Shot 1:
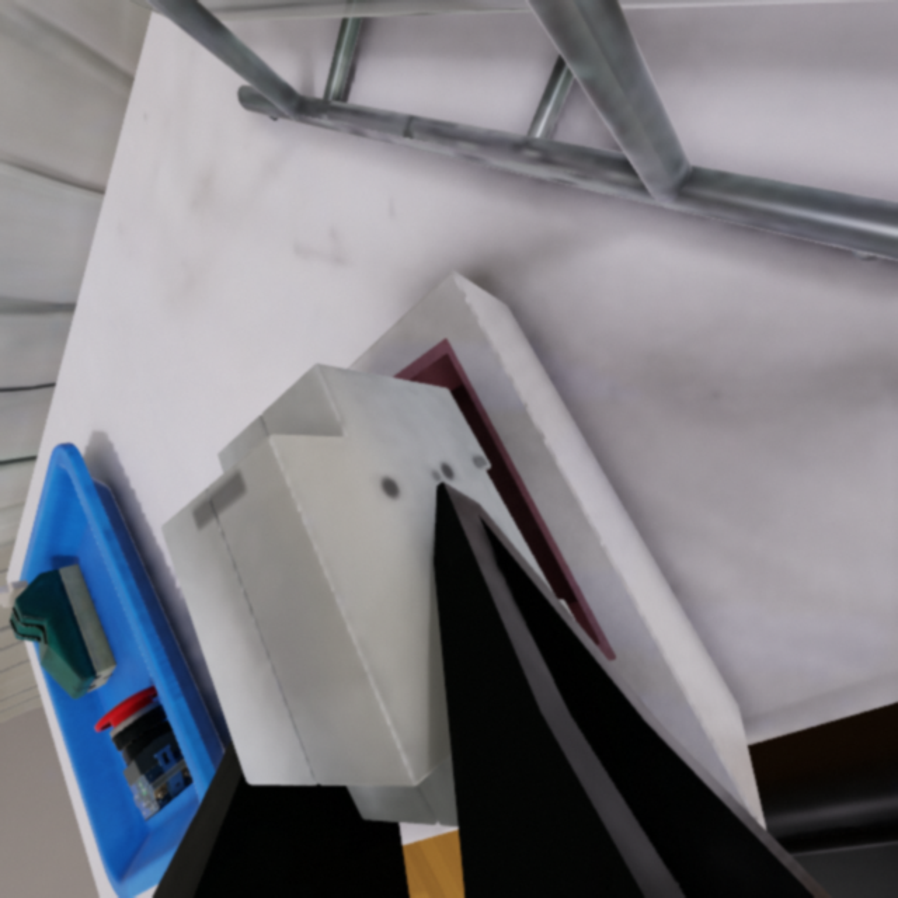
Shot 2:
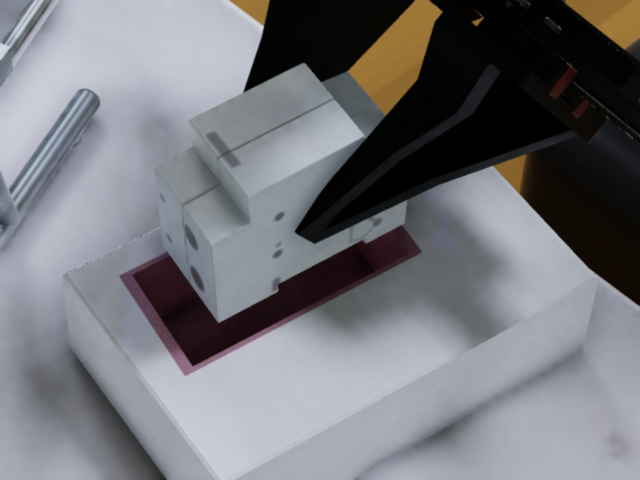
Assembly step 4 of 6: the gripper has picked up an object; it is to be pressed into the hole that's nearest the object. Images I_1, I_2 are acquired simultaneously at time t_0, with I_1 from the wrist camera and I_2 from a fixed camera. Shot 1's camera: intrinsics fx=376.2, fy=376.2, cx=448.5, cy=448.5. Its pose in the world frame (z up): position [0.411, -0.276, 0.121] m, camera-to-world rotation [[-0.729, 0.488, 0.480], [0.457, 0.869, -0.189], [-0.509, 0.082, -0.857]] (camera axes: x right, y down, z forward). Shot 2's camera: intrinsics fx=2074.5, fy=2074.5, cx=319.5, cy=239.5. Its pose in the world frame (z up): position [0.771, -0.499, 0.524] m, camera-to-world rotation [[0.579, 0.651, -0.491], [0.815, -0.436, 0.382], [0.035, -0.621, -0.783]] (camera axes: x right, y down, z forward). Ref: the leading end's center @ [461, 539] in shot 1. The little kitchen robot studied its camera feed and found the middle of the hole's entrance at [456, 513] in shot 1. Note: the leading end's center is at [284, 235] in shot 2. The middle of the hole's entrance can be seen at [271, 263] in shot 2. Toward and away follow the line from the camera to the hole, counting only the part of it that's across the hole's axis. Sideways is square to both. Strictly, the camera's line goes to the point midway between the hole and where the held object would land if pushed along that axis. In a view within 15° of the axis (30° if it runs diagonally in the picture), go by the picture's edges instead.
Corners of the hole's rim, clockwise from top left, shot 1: [352, 419], [443, 345], [600, 643], [468, 674]
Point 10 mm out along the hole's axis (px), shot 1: [435, 523]
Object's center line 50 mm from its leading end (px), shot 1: [275, 661]
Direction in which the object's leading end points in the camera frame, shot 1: [0.50, -0.10, 0.86]
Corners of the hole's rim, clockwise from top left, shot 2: [125, 278], [344, 169], [415, 250], [192, 366]
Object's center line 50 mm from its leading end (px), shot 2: [291, 121]
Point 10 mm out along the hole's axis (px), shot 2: [272, 243]
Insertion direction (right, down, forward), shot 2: [-0.03, 0.62, 0.78]
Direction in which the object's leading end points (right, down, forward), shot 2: [-0.05, 0.63, 0.77]
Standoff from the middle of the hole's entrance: 7 mm
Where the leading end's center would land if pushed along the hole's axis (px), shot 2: [284, 249]
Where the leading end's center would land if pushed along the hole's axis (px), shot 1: [474, 531]
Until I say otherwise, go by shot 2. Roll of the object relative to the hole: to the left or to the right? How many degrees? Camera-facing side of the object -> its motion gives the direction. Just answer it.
Right, 1 deg
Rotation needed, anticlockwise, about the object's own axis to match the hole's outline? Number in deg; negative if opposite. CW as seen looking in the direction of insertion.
-1
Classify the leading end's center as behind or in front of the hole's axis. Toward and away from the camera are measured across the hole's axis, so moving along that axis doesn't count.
Behind
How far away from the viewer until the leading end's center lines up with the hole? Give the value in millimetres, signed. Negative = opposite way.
-6
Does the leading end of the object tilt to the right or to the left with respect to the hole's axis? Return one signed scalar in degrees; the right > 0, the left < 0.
-1
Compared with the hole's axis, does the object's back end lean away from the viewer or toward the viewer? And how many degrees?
Away, 1 deg
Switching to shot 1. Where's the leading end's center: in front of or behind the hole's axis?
In front
